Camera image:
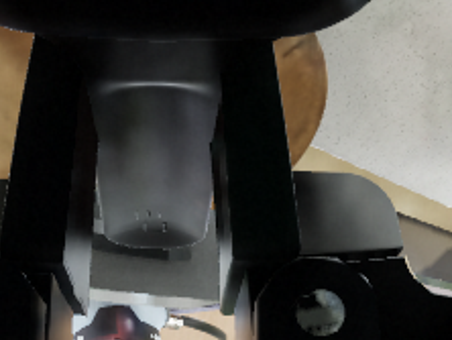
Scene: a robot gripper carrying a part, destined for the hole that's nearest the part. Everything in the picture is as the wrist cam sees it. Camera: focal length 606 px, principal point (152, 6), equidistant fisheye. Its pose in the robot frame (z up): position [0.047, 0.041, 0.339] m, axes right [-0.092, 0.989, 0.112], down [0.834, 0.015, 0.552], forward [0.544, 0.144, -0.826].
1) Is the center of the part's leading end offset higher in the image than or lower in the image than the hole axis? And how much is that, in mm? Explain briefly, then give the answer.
Leading end at (154, 242), hole at (142, 241)
Gap along the axis ≈ 6.9 mm
Pushed straight in, it lands at (144, 247)
Its miss has a component of 5.6 px down in the image
Scale that way ≈ 3.65 px/mm
Offset = 5.6 / 3.65 = 1.5 mm
Final answer: 1.5 mm lower

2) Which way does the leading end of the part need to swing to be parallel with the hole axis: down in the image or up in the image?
up

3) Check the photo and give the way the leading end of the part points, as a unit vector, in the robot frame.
[0.93, 0.12, -0.34]

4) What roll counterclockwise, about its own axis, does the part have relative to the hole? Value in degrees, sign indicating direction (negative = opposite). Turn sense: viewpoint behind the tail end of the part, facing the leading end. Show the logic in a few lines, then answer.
Across its leading end, its midline runs from (130, 242) to (177, 243)
Matched to the hole, that would run from (130, 241) to (177, 243)
So it's rolled about 1° counterclockwise
Final answer: 1

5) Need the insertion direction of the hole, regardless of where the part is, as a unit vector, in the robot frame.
[0.88, -0.27, -0.40]

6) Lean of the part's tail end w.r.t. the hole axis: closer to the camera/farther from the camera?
closer

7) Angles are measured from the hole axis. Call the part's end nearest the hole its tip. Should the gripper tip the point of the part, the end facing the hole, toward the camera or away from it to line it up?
Toward the camera

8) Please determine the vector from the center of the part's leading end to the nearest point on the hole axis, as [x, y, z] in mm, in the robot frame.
[-0.7, -0.3, -1.3]

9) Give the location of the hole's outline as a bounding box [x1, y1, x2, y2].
[88, 218, 192, 263]

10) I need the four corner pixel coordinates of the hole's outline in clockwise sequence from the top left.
(91, 218), (192, 233), (191, 263), (88, 250)

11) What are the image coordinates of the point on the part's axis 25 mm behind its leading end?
(155, 216)

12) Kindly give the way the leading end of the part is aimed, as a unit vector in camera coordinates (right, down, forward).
[-0.01, 0.59, 0.81]

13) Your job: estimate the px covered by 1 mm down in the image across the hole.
3.7

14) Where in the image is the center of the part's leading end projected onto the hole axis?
(152, 237)
